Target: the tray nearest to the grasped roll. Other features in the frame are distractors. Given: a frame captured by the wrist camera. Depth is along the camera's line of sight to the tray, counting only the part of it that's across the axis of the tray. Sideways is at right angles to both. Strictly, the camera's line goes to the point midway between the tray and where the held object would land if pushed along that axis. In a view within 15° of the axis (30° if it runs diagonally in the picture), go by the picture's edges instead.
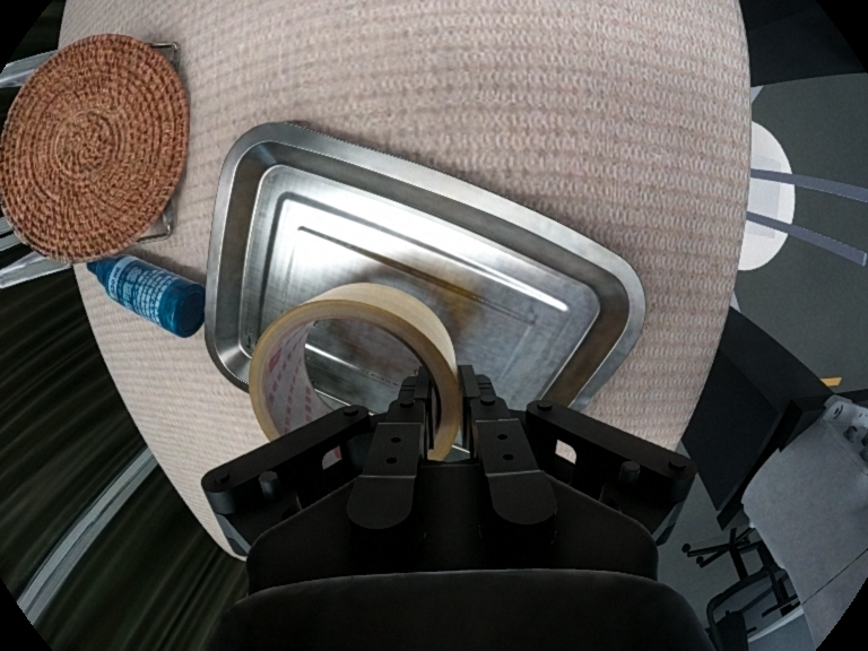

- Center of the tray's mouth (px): (384, 337)
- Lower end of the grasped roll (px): (370, 364)
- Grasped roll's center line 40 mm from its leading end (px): (353, 395)
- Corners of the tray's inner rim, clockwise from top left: (242, 133), (641, 292), (502, 486), (215, 365)
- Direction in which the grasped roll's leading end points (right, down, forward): [0.01, -0.24, 0.97]
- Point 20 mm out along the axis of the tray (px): (373, 354)
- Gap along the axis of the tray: 11.9 mm
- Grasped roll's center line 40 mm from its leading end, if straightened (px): (344, 409)
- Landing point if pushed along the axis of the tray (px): (376, 353)

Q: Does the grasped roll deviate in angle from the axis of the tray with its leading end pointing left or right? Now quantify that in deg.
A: 0°

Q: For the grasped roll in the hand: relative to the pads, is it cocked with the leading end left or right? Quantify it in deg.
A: 0°

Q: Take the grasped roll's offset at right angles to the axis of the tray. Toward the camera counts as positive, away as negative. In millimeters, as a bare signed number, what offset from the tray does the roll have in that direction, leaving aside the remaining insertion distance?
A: -12.7

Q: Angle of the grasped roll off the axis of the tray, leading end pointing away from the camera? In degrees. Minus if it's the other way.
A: 14
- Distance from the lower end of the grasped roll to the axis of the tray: 12.7 mm
